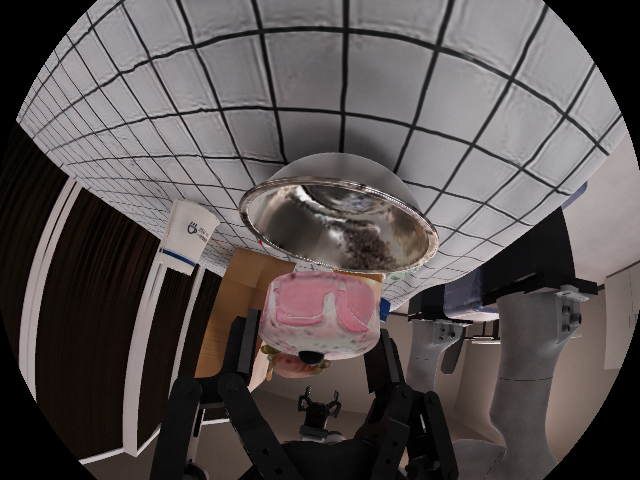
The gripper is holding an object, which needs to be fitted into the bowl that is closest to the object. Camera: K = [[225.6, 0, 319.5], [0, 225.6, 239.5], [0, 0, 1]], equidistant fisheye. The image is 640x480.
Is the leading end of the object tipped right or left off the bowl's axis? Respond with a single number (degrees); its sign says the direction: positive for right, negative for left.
-8
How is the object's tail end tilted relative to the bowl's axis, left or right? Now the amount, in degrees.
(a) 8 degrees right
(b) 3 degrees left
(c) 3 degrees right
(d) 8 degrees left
a
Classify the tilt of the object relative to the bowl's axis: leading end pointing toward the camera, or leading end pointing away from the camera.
Away
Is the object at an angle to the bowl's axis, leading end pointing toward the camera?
No
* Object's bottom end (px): (323, 292)
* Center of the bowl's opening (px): (335, 243)
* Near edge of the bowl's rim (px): (346, 188)
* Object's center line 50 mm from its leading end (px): (316, 373)
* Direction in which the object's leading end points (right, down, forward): [0.08, -0.82, 0.57]
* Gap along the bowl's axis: 34.3 mm
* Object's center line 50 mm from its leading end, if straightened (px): (305, 370)
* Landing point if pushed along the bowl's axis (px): (334, 242)
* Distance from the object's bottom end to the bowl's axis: 0.7 mm
